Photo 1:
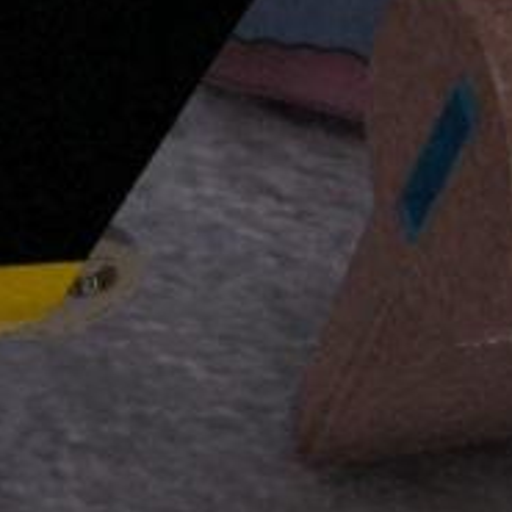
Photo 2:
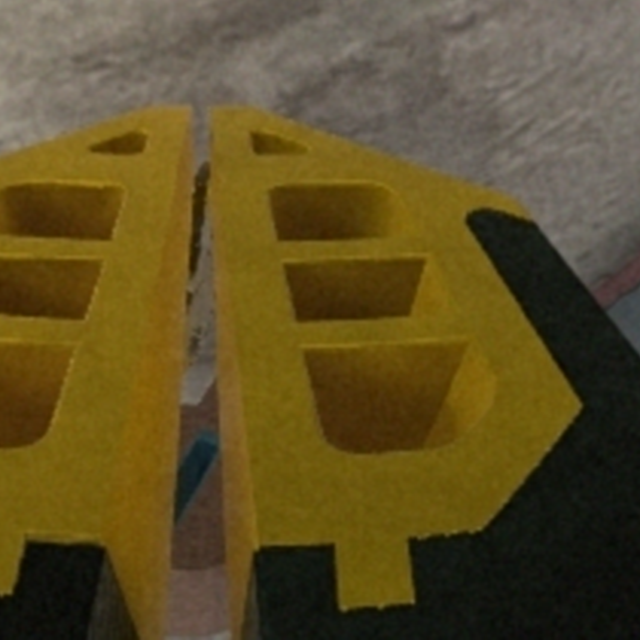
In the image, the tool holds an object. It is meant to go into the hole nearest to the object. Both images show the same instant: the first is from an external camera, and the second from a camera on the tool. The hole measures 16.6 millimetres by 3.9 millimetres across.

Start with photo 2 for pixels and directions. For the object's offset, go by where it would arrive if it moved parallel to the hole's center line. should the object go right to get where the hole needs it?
no

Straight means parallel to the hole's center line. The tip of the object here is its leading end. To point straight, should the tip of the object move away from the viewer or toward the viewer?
away

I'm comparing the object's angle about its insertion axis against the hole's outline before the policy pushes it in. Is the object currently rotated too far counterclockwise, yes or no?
Yes.

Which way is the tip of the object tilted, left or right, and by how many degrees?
Left, 6.6 degrees

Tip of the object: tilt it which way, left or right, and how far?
6.6° to the right

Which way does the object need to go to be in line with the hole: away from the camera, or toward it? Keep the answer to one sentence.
It needs to go toward the camera.

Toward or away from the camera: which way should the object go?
Toward the camera

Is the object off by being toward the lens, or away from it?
Away from the lens, 5.7 mm.
